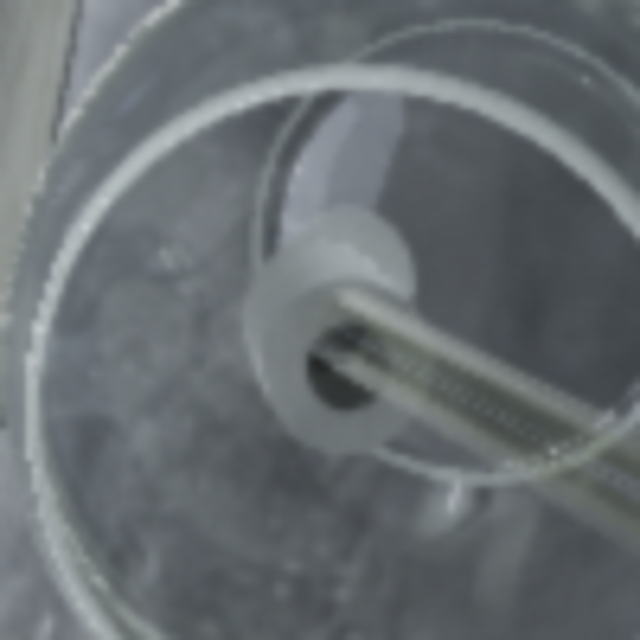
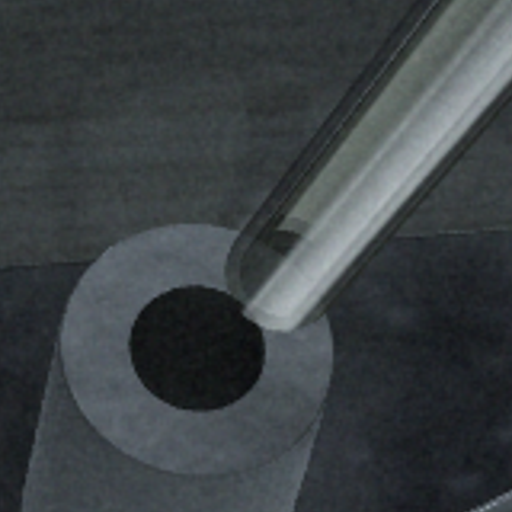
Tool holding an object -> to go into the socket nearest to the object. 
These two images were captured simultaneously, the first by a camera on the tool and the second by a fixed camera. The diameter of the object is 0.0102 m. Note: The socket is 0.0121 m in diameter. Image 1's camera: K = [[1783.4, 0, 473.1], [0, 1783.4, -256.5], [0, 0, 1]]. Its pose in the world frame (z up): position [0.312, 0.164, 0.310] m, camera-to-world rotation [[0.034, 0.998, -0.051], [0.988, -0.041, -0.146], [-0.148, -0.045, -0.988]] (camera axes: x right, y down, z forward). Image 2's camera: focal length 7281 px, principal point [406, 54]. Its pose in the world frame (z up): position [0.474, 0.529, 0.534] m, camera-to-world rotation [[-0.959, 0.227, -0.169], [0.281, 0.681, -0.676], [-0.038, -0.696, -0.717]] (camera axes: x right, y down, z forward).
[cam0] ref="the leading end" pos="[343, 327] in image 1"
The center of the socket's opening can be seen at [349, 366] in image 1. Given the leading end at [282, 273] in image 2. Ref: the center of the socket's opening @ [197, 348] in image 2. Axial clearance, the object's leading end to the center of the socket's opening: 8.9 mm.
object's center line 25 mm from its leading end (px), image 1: [416, 367]
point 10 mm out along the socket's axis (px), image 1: [358, 382]
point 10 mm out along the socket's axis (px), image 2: [209, 303]
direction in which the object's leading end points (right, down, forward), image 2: [-0.15, 0.20, 0.97]
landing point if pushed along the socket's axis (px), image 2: [271, 314]
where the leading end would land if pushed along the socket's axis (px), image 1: [335, 315]

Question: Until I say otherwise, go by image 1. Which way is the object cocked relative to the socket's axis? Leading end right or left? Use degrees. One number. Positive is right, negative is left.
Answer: -14

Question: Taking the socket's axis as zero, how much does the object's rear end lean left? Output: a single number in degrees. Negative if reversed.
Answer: -14

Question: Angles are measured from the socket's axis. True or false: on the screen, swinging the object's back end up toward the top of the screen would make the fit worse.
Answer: False

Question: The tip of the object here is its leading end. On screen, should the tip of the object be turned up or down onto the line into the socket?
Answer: down

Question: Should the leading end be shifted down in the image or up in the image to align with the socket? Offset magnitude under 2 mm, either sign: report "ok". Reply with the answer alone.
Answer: down

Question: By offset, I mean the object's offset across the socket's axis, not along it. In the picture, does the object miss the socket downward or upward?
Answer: It misses upward in the picture.

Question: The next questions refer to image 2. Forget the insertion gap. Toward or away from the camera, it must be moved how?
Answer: Toward the camera
